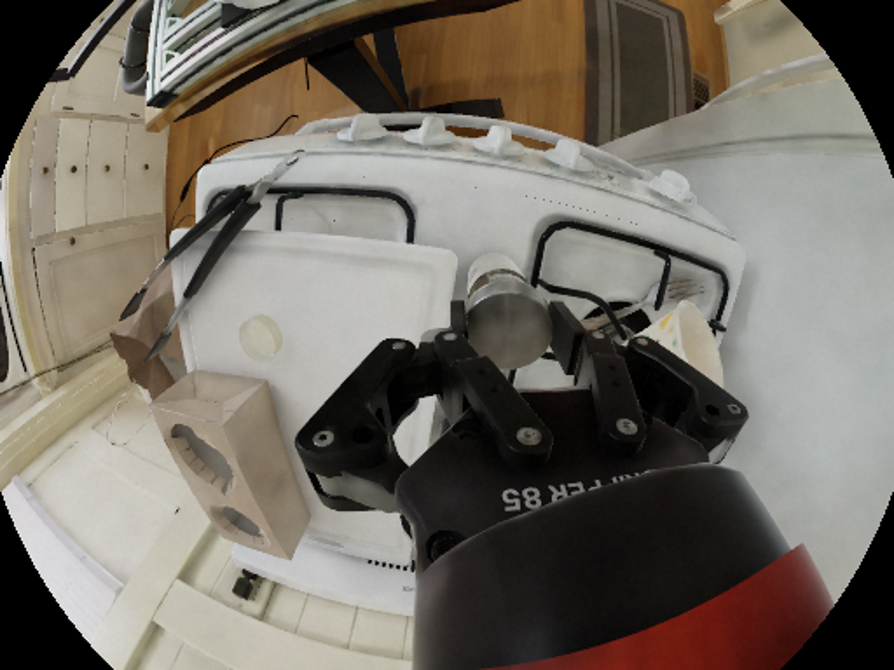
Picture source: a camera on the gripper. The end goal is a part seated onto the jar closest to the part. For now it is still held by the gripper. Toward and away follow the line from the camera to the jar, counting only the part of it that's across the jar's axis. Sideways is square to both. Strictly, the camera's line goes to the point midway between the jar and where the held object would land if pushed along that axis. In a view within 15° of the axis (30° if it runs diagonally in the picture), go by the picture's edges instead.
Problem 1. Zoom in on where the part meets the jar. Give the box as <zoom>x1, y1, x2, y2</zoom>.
<zoom>400, 220, 580, 400</zoom>
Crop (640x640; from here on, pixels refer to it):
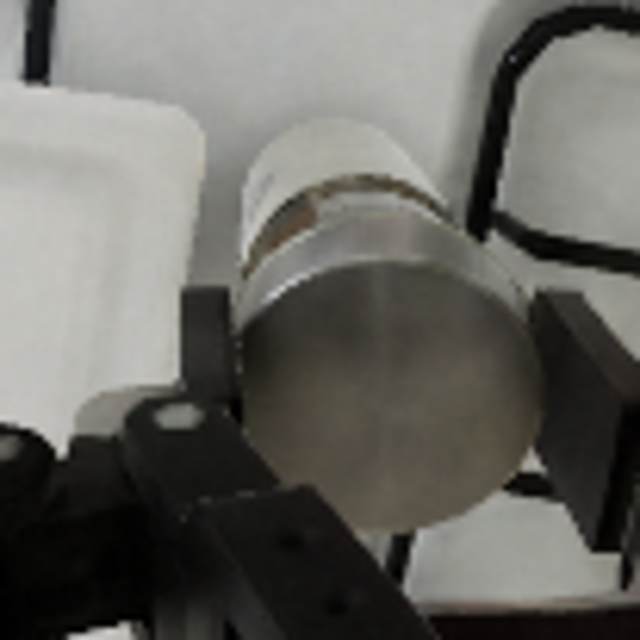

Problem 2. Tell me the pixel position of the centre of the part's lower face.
[381, 356]

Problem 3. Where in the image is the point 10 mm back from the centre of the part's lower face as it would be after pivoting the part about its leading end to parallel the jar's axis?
[389, 381]

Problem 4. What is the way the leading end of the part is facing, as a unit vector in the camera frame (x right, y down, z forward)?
[0.13, -0.53, 0.84]

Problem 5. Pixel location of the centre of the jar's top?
[370, 319]

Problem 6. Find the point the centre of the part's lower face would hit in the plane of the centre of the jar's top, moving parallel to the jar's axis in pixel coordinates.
[365, 306]

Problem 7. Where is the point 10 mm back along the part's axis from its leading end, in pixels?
[383, 392]

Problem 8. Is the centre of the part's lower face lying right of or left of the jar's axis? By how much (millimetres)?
0 mm

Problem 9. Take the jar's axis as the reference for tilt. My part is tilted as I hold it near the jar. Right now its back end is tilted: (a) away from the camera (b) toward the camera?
a

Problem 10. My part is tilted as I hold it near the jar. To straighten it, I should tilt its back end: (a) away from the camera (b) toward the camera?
b
